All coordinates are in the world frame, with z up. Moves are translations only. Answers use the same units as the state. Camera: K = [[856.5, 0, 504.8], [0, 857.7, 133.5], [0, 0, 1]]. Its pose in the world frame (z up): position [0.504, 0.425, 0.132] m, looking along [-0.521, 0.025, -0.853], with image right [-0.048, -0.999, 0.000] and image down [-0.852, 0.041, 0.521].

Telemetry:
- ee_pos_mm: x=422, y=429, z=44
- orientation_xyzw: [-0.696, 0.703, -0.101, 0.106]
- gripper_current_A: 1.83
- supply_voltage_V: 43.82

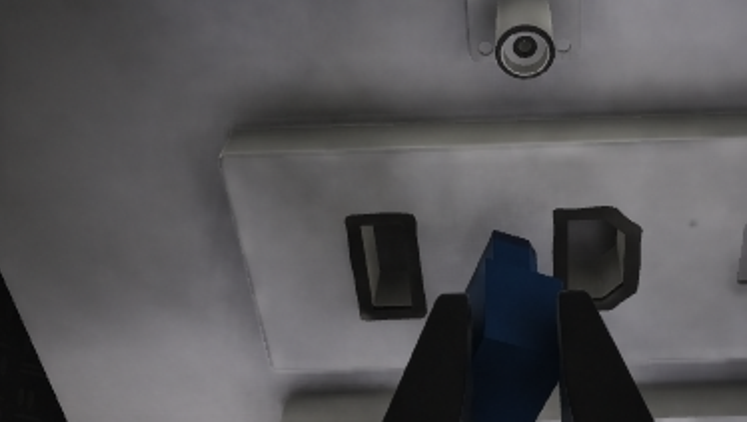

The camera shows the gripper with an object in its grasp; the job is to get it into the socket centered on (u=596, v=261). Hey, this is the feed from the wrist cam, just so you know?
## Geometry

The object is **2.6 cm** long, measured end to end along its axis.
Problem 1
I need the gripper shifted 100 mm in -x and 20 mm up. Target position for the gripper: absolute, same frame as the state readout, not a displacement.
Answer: x=322, y=429, z=64
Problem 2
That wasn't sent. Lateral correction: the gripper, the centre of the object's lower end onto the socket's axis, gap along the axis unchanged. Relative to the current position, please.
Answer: x=-7, y=-17, z=0
